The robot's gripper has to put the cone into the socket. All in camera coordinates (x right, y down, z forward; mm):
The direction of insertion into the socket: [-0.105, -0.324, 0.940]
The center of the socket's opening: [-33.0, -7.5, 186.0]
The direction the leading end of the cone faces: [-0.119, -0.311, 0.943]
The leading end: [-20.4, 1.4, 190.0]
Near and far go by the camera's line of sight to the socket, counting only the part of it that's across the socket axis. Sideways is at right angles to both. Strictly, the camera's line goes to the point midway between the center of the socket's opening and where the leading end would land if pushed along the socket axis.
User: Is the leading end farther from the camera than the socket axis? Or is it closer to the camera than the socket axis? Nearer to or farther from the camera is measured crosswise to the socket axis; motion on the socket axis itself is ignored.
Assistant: Farther
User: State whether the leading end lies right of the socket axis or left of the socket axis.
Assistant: Right
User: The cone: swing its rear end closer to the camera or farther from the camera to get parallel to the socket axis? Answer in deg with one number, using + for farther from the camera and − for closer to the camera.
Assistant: 1
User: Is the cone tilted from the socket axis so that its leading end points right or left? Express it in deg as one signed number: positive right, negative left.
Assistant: -1
